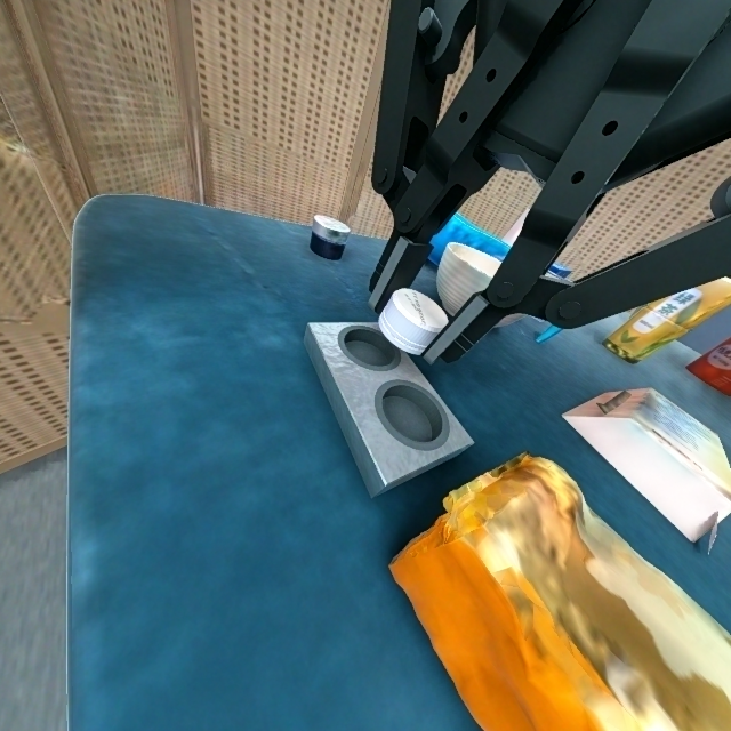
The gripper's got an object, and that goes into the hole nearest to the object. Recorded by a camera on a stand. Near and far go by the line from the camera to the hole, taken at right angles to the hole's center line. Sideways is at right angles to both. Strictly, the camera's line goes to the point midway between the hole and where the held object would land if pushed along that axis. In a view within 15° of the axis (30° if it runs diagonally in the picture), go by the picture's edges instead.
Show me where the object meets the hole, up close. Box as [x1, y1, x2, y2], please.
[290, 240, 470, 420]
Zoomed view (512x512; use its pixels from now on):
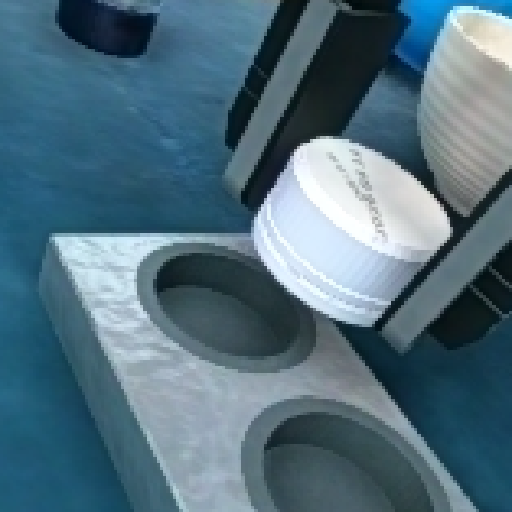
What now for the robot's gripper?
Tilt the object's top 5 deg left, pivoting on its bottom. Shift the object 14 mm left and 5 mm to the far side. Then guide it straight in.
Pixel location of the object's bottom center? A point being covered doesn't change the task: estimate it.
x=329, y=262
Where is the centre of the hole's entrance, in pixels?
x=229, y=302
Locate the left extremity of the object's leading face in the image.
x=255, y=217
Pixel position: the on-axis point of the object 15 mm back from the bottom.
x=374, y=200
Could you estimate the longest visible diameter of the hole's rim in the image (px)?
155 px
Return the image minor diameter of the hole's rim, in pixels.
91 px
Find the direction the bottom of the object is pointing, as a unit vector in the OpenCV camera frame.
[-0.41, 0.63, 0.66]
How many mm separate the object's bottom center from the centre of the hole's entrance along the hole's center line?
22 mm
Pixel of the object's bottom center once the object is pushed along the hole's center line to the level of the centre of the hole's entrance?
x=282, y=344
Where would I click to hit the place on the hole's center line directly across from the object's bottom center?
x=269, y=218
